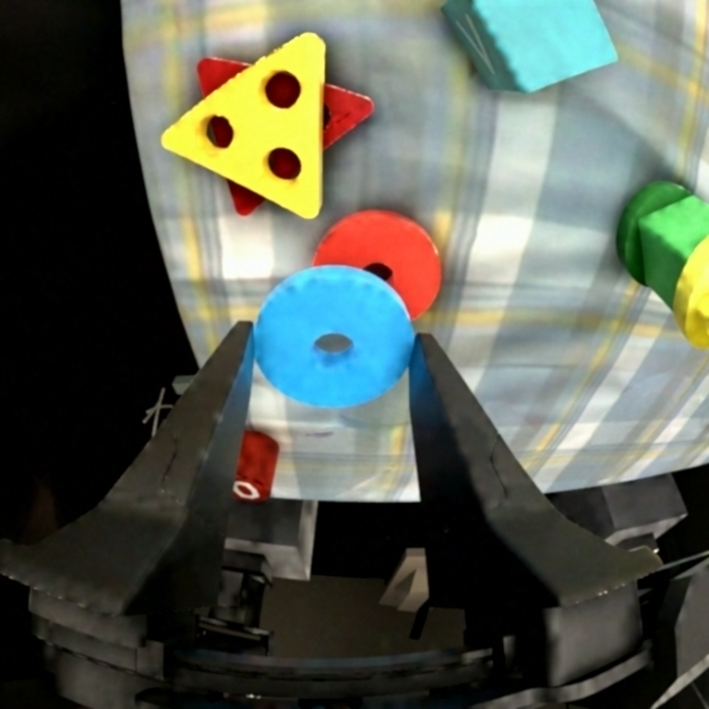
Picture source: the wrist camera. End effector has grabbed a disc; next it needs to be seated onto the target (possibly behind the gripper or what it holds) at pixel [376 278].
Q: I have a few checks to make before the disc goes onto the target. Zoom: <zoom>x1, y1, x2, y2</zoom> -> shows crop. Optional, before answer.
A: <zoom>220, 140, 520, 440</zoom>
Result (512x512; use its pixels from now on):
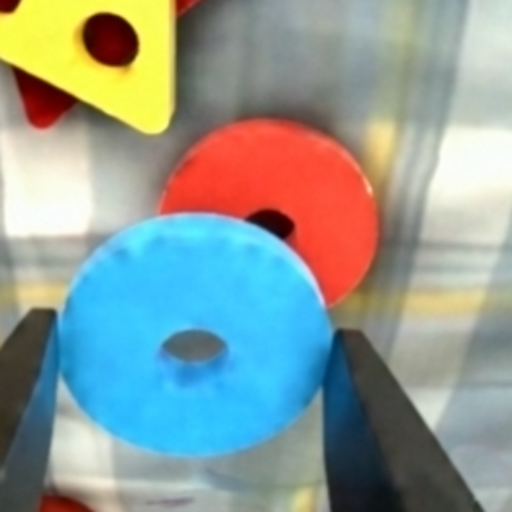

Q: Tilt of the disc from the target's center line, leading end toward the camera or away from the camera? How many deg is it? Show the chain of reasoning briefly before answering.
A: If it were straight, the disc would be seen about 38° from end-on
It's seen about 35° from end-on
Its back end leans 38 - 35 = 3° toward the camera, so its leading end points away from the camera
So: 3° away

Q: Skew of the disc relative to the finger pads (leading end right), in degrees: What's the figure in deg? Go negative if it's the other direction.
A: 0

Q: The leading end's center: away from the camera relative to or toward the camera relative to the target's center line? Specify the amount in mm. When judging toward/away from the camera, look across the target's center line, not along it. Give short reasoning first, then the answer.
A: Leading end at [193, 332], target at [267, 235]
Gap along the axis ≈ 27.0 mm
Pushed straight on, it lands at [206, 251]
Its miss has a component of 19.8 px away from the camera
Scale that way ≈ 4.32 px/mm
Offset = 19.8 / 4.32 = 4.6 mm
So: 4.6 mm away
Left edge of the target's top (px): [156, 228]
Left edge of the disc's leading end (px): [63, 330]
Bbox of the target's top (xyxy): [158, 130, 378, 324]
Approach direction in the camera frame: [0.05, -0.65, 0.76]
